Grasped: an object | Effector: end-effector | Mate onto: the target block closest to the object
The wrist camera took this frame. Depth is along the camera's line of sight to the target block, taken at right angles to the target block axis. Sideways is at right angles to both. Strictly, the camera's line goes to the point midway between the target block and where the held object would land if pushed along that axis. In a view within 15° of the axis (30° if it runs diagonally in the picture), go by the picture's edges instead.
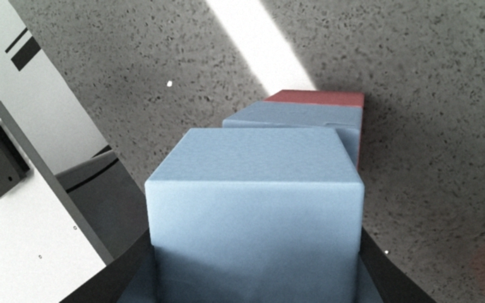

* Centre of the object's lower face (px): (261, 195)
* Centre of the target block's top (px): (284, 188)
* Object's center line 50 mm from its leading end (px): (254, 269)
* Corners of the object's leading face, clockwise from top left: (189, 127), (335, 127), (328, 258), (198, 254)
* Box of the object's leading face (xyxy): [189, 127, 335, 258]
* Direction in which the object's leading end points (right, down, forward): [0.09, -0.31, 0.95]
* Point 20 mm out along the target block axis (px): (274, 207)
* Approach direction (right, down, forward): [0.30, -0.26, 0.92]
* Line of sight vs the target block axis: 23.7°
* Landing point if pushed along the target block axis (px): (268, 186)

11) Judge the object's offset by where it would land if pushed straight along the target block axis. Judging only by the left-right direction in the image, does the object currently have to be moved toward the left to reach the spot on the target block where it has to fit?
No

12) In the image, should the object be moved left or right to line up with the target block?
Right

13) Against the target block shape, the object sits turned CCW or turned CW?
CCW

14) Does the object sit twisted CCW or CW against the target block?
It sits twisted 1.8° CCW.
